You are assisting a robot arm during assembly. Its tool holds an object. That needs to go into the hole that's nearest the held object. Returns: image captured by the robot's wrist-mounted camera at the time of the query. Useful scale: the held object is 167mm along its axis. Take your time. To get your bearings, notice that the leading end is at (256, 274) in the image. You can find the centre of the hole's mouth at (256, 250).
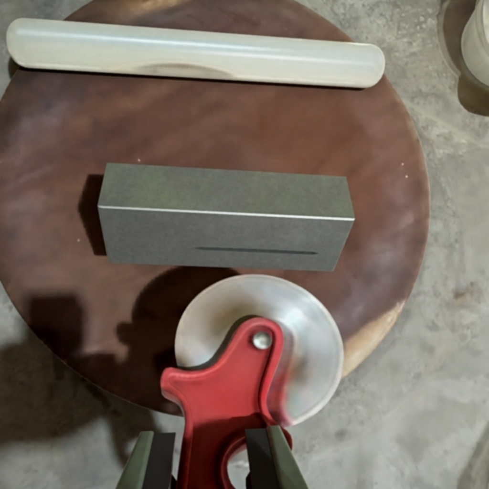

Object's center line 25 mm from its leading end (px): (259, 321)
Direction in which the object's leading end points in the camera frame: [-0.03, -0.78, 0.63]
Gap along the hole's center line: 13.1 mm
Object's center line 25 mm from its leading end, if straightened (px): (259, 322)
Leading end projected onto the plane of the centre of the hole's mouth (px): (255, 252)
